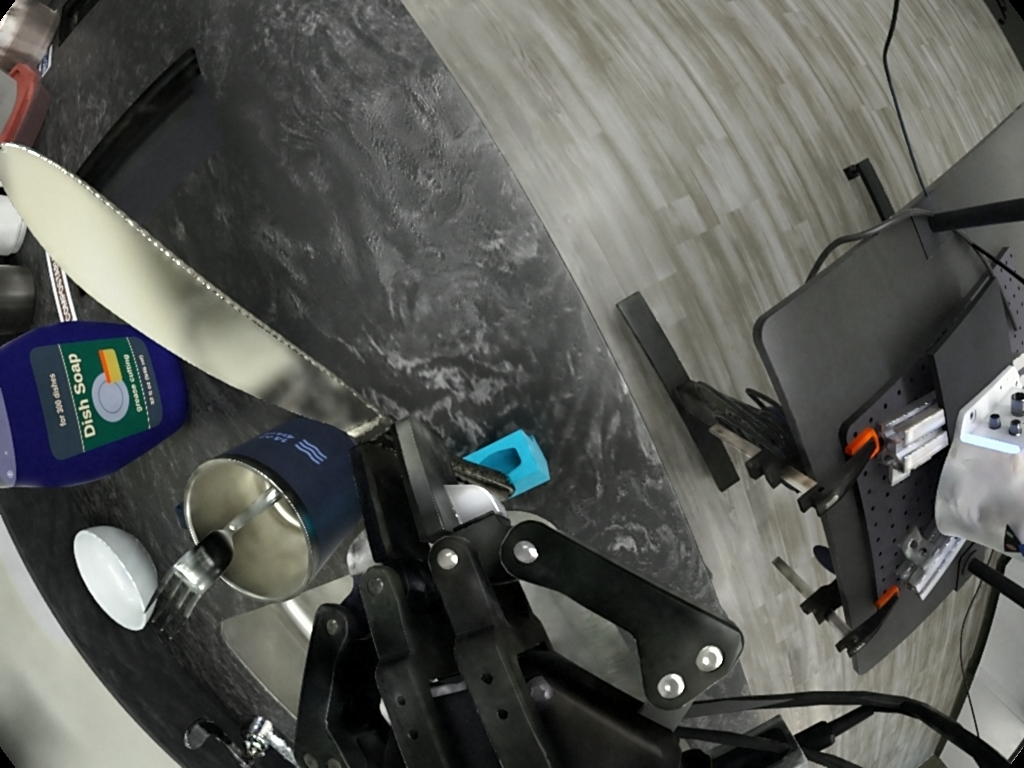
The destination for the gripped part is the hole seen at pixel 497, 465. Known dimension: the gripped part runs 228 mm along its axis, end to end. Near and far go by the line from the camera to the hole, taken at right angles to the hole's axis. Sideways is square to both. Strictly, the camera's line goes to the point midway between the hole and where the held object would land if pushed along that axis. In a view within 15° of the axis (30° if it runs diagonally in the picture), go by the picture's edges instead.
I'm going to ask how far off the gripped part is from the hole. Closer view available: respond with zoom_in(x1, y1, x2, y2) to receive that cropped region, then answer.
zoom_in(420, 440, 580, 600)
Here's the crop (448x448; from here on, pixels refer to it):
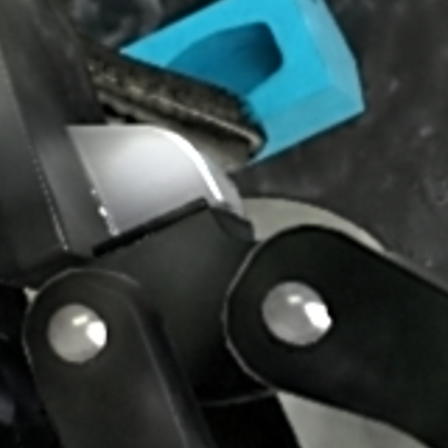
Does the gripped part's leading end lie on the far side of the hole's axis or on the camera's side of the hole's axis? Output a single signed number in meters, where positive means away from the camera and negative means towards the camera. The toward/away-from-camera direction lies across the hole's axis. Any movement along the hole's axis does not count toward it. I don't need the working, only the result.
-0.016
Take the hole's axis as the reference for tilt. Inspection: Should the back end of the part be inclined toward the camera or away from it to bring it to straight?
The back end should be inclined 3° toward the camera.
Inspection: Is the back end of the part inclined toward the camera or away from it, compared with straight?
The back end is inclined 3° away from the camera.
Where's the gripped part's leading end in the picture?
[234, 153]
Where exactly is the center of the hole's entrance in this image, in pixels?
[218, 70]
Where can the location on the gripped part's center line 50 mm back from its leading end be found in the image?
[117, 94]
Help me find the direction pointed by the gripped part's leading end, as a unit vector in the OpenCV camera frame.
[0.33, 0.40, 0.86]
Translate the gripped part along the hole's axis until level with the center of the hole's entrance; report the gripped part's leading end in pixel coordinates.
[253, 162]
